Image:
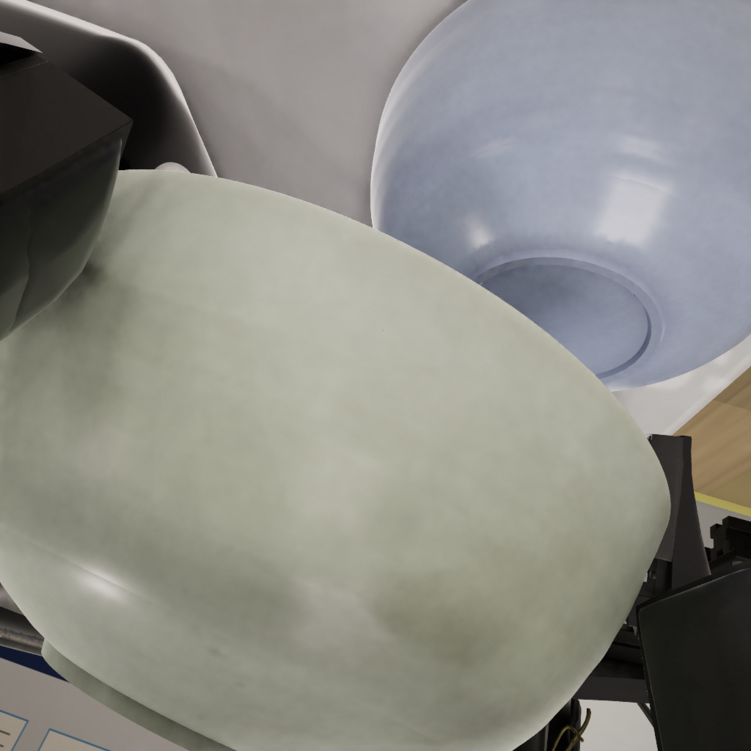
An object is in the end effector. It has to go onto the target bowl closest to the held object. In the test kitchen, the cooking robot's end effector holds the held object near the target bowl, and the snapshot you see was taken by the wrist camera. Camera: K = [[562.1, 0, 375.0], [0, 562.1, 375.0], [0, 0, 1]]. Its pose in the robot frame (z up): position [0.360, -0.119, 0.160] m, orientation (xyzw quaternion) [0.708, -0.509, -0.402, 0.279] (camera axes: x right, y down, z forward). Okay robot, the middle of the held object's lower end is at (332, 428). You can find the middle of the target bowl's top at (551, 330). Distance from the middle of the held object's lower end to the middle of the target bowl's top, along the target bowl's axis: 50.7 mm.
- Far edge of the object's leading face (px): (345, 514)
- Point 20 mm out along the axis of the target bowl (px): (541, 391)
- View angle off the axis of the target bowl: 50°
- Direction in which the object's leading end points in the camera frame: [0.40, -0.80, 0.45]
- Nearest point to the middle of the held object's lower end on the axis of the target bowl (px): (523, 505)
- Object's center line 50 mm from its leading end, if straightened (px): (235, 682)
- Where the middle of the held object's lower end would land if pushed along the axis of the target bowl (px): (395, 263)
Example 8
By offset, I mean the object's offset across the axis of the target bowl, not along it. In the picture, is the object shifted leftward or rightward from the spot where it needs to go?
It's shifted leftward.
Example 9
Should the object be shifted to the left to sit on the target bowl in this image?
No
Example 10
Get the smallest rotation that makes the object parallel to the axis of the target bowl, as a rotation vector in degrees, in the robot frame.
[6, 4, 0]
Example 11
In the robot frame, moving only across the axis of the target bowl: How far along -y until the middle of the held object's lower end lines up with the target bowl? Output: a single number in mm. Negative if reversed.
45.3
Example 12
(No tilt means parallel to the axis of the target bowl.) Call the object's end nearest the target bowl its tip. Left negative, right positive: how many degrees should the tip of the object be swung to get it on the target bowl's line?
-7°
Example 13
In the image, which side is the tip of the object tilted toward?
Right
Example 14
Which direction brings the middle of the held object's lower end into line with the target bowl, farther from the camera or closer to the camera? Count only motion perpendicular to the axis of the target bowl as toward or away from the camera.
Farther
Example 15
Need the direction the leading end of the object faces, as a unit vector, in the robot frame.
[0.07, -0.11, -0.99]
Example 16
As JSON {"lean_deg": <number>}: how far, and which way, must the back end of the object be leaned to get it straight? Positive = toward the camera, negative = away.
{"lean_deg": 3}
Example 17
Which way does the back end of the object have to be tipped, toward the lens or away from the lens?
Toward the lens
